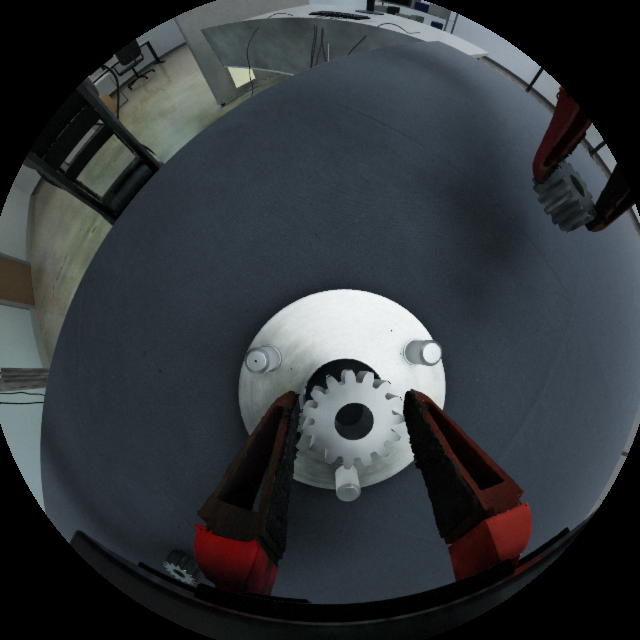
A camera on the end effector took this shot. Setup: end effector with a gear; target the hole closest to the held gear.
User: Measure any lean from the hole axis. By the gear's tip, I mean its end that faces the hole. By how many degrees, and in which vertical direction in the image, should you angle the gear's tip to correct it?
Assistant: 6.8° up
